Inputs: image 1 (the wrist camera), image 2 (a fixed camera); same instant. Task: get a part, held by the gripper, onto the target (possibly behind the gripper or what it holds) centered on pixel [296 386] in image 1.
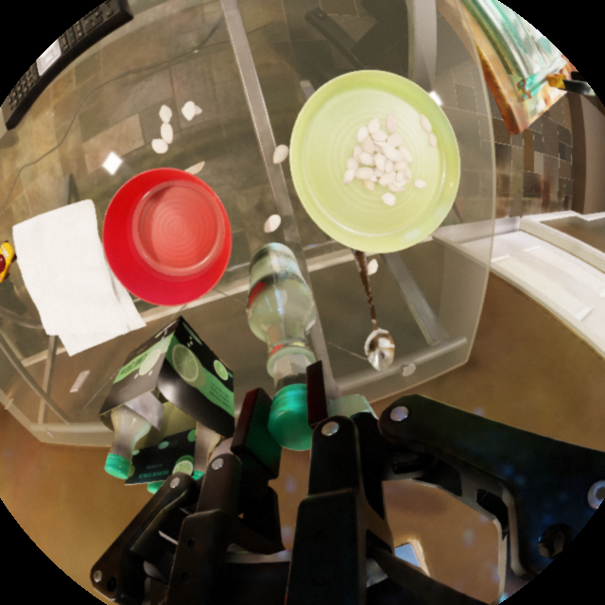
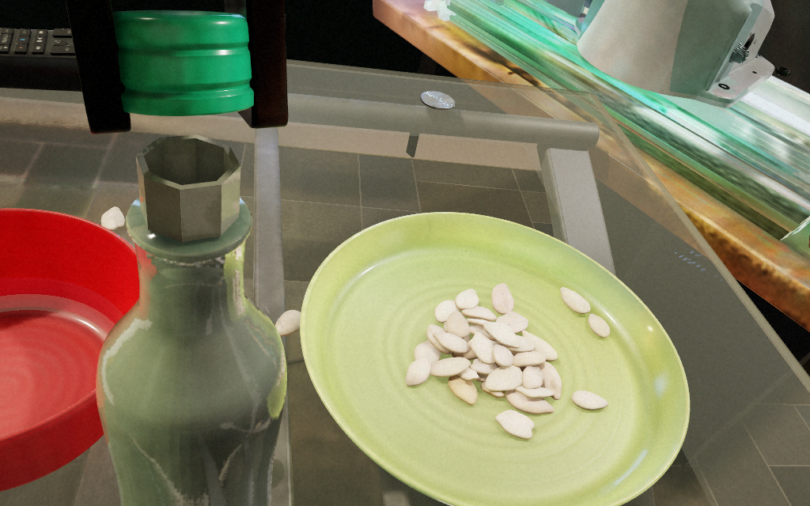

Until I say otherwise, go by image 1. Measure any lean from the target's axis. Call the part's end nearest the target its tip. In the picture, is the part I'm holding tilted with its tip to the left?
No
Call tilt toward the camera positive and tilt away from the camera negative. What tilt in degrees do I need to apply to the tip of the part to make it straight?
+19°
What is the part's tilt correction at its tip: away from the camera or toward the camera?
The tip needs 19° toward the camera.
